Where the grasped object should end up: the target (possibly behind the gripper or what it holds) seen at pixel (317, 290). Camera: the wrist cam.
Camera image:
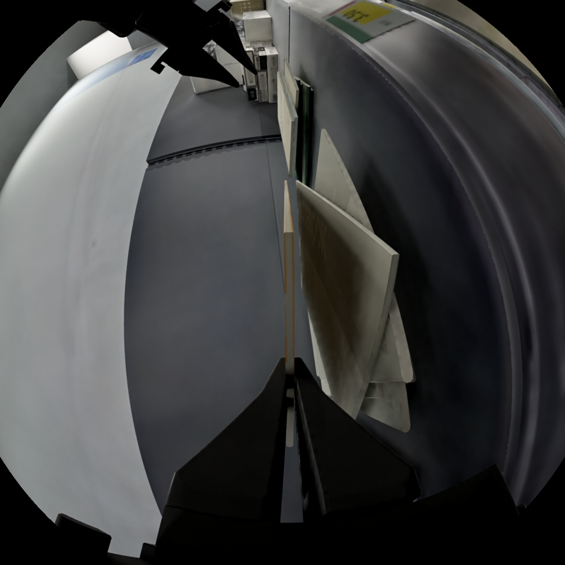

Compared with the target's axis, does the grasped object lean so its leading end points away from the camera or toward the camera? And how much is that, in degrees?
3° toward
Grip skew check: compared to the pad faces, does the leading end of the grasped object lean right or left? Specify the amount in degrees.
Can't tell exactly from this view: somewhere between 74° right and 113° right. I'd look again from closer, or from another side.
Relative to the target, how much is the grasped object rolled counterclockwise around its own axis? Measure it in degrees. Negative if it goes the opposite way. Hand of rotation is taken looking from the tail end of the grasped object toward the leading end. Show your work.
Across its leading end, its midline runs from (288, 189) to (291, 345)
Matched to the target, that would run from (288, 190) to (291, 343)
So it's rolled about 2° counterclockwise
=> 2
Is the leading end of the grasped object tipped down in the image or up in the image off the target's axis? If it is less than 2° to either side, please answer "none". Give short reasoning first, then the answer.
Leading end at (290, 281)
10 mm back along its center line: (277, 281)
If it were straight, that would be at (277, 282)
The difference has a component of 1.2 px up in the image
At about 1.3 px/mm, that's 1.2 / 1.3 = 0.9 mm
Its tail end leans asin(0.9 / 10) = 5° that way, so its leading end points down in the image
=> down
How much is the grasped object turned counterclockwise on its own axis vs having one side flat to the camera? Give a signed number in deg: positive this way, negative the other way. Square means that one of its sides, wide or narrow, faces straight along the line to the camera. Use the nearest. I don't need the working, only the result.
-29
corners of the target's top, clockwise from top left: (295, 193), (382, 297), (341, 439), (301, 288)
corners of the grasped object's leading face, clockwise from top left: (286, 180), (293, 232), (293, 446), (289, 290)
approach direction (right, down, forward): [0.99, -0.12, 0.03]
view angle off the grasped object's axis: 89°
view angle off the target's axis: 80°
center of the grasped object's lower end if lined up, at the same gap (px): (291, 293)
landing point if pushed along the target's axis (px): (317, 278)
